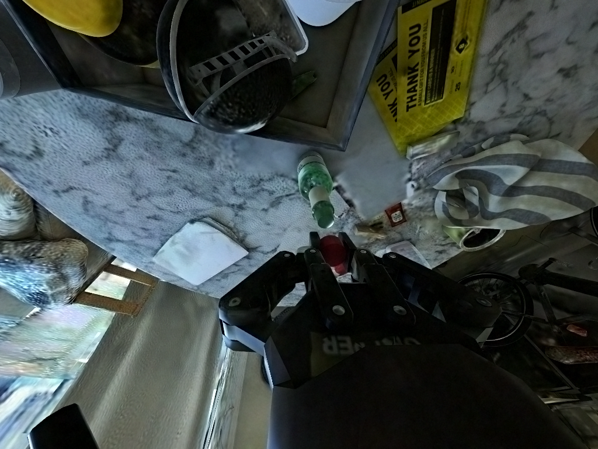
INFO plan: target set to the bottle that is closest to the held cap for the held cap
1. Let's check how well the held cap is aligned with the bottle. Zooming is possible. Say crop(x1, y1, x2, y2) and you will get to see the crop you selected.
crop(270, 190, 370, 290)
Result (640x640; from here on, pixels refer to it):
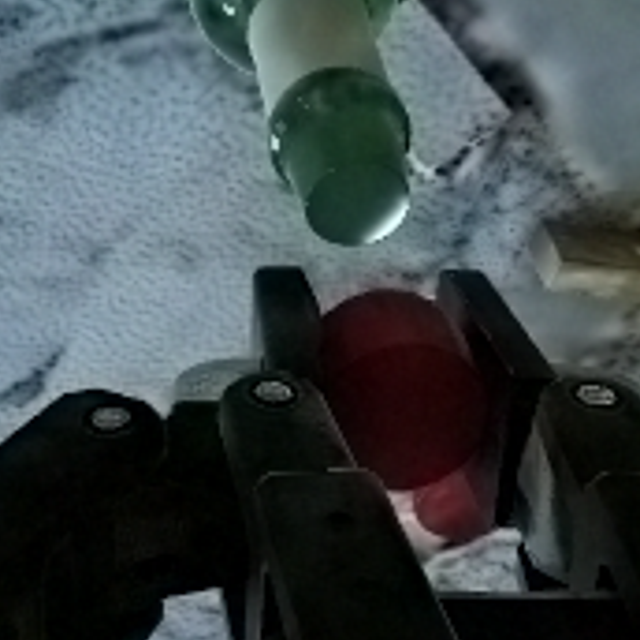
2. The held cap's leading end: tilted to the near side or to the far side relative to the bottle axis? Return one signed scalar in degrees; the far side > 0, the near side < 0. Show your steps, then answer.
If it were straight, the held cap would be seen about 47° from end-on
It's seen about 34° from end-on
Its back end leans 47 - 34 = 13° to the near side, so its leading end points to the far side
Answer: 13
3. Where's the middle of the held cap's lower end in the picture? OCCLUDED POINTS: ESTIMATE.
[381, 360]
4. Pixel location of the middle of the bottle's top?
[357, 205]
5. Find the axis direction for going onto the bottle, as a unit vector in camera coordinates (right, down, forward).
[-0.05, -0.62, 0.78]
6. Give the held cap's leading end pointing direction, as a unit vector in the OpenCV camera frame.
[0.00, -0.43, 0.90]
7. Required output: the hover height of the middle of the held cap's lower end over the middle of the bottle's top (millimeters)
34.4 mm
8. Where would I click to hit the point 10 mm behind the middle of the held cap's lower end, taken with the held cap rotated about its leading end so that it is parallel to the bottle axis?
[395, 413]
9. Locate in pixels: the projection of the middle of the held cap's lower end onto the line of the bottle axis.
[397, 354]
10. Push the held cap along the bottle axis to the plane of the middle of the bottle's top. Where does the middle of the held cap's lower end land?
[343, 210]
